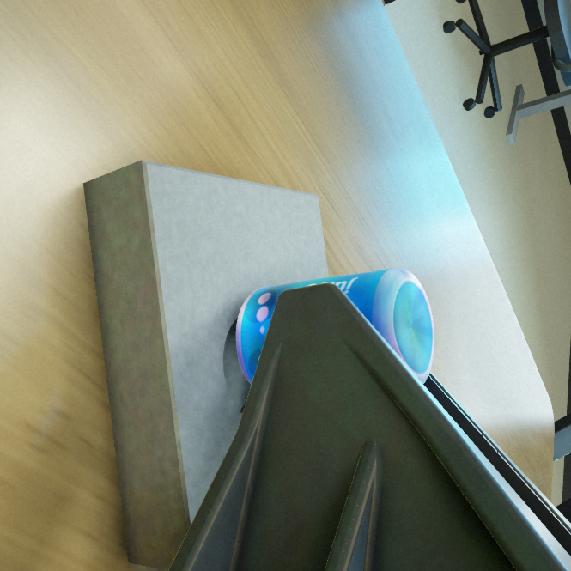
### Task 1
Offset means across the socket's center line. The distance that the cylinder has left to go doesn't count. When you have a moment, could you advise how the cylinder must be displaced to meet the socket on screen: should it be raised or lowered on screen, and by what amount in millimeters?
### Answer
Lowered, 5 mm
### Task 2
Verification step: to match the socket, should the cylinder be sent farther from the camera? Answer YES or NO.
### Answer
YES
